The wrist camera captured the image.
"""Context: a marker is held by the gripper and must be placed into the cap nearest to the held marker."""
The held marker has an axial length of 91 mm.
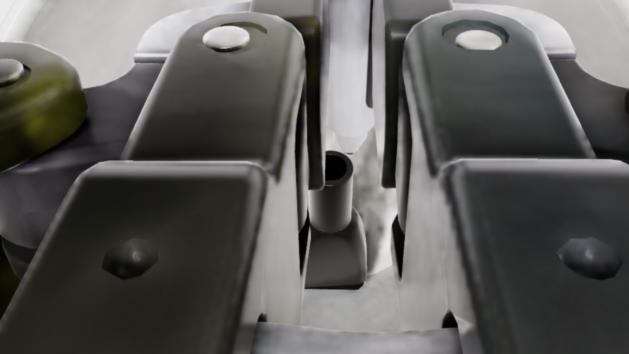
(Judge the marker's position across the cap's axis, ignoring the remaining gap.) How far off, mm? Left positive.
-4 mm
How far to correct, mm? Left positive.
4 mm
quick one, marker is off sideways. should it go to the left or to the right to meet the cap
to the left
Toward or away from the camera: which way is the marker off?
Toward the camera
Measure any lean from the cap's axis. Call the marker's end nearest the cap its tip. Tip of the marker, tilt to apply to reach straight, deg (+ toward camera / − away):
12°
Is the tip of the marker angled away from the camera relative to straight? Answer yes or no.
yes
